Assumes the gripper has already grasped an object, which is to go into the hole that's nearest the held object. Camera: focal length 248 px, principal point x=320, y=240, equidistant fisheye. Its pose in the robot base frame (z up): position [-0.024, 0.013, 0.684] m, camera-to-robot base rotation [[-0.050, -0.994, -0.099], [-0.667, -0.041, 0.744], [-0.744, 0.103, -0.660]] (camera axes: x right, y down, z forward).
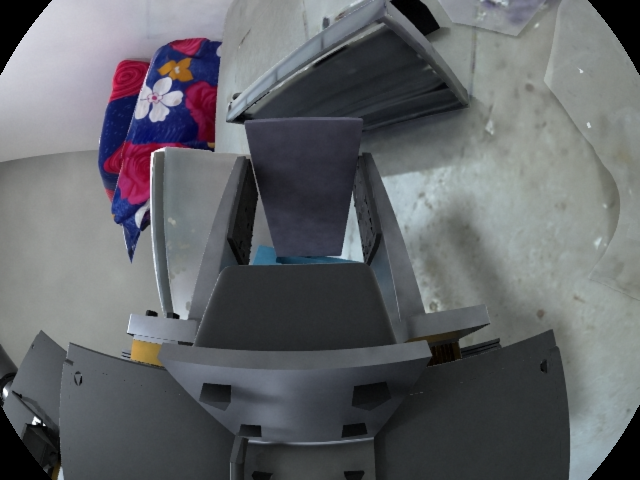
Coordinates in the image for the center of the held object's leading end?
x=308, y=255
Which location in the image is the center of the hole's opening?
x=311, y=263
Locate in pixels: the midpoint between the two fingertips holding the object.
x=304, y=174
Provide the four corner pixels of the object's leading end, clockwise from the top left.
x=276, y=254, x=340, y=253, x=341, y=256, x=276, y=257
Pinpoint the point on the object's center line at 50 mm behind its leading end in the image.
x=306, y=210
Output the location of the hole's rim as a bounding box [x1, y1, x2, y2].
[275, 252, 348, 274]
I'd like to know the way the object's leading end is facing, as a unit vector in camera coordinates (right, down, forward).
[-0.02, 0.54, 0.84]
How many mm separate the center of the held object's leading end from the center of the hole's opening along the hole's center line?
3 mm
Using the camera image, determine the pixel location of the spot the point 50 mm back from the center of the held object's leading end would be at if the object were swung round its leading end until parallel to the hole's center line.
x=306, y=211
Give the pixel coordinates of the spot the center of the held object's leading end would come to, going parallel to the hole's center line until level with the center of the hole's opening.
x=308, y=257
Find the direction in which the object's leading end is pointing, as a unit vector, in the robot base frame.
[-0.62, 0.62, -0.49]
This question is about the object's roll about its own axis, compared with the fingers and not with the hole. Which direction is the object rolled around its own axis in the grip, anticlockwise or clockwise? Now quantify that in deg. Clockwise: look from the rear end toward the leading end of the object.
clockwise, 1°
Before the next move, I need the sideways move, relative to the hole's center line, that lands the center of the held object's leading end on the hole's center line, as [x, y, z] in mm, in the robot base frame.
[-4.1, -3.5, 0.7]
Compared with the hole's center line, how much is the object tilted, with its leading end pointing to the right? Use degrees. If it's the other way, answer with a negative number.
0
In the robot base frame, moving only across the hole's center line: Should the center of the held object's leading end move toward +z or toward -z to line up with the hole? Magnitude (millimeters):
+z, 1 mm
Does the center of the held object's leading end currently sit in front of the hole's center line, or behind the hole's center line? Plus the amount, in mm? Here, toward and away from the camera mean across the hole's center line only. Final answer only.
behind, 5 mm
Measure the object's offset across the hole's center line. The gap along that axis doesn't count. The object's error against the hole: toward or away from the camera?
Away
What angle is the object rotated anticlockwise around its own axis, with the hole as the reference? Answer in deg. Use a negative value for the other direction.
12
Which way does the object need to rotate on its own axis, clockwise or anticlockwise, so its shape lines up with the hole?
clockwise
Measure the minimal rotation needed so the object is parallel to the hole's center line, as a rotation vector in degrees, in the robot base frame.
[0, 0, 0]
